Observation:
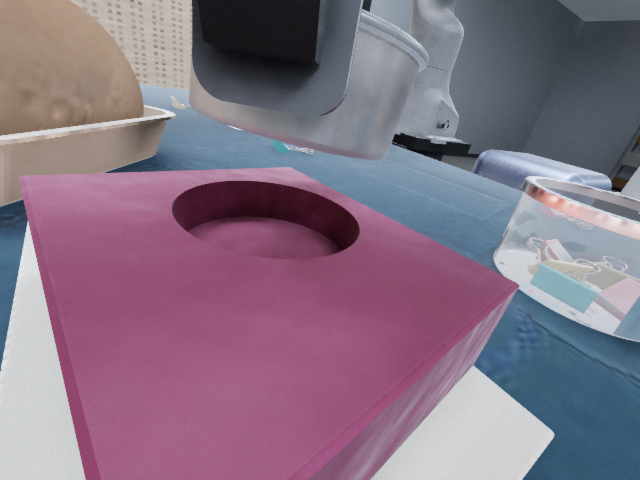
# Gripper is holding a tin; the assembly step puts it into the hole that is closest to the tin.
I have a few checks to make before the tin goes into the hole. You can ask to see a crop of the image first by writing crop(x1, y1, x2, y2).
crop(100, 10, 430, 340)
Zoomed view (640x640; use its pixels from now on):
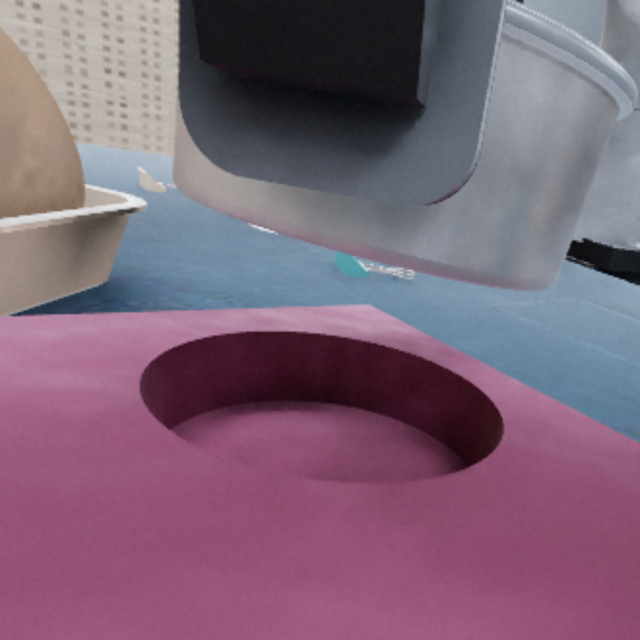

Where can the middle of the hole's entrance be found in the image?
(332, 390)

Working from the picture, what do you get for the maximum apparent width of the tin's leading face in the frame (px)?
393

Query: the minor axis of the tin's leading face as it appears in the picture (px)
39

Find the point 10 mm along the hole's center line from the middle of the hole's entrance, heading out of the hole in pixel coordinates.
(341, 321)

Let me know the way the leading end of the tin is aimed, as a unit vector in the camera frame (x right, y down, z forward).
[-0.26, 0.89, 0.38]

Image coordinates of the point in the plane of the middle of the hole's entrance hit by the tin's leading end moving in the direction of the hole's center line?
(350, 393)

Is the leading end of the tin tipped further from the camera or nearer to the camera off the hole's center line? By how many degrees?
3 deg nearer

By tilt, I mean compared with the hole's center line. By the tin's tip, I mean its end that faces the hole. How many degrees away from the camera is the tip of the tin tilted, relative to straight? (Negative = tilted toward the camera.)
-3°

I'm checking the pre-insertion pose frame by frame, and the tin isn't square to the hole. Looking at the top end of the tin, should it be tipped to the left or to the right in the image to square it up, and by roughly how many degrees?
To the left, about 4°

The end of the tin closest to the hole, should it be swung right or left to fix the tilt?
It should be swung right.
